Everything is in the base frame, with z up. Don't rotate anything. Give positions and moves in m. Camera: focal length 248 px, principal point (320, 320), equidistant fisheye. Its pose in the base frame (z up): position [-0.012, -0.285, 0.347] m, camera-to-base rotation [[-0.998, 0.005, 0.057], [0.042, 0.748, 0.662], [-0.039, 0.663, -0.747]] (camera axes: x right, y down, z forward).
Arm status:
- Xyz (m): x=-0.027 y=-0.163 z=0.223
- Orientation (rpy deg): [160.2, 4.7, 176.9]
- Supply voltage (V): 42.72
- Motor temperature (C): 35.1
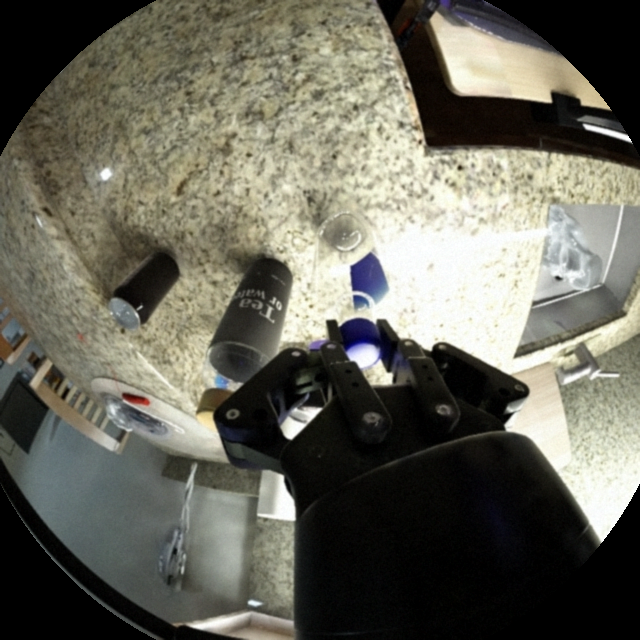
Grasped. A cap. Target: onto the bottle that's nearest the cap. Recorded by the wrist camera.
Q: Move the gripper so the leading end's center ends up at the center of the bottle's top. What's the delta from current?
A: x=0.000 y=0.002 z=-0.011
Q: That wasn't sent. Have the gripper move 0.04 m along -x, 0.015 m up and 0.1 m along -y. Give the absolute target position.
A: x=-0.067 y=-0.263 z=0.238
